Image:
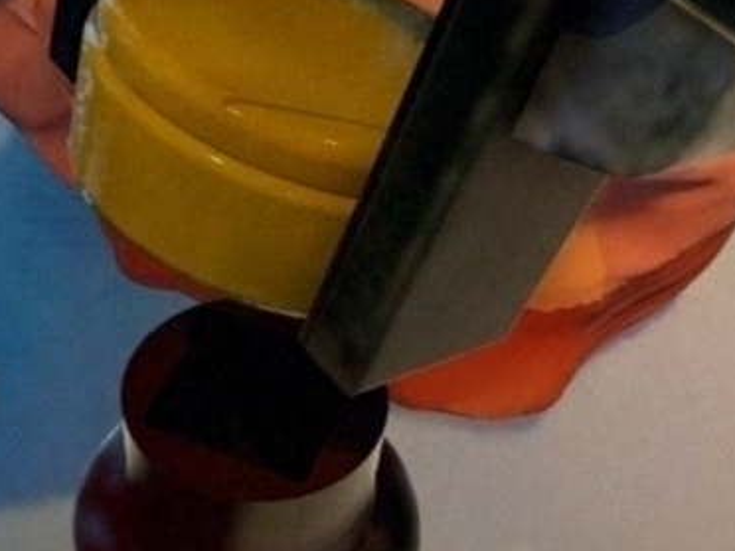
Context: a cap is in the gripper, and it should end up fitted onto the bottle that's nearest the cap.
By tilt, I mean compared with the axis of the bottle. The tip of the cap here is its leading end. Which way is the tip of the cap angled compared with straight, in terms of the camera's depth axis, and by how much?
Toward the camera, 7°
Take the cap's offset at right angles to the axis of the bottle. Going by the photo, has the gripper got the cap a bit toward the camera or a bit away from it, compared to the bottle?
A bit away from the camera, 0.6 mm.
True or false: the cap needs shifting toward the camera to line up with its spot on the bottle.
True
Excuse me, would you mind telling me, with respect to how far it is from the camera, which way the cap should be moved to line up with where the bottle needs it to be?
Nearer the camera
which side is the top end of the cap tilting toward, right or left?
right
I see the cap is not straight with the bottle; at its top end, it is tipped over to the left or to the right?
It is tipped to the right.
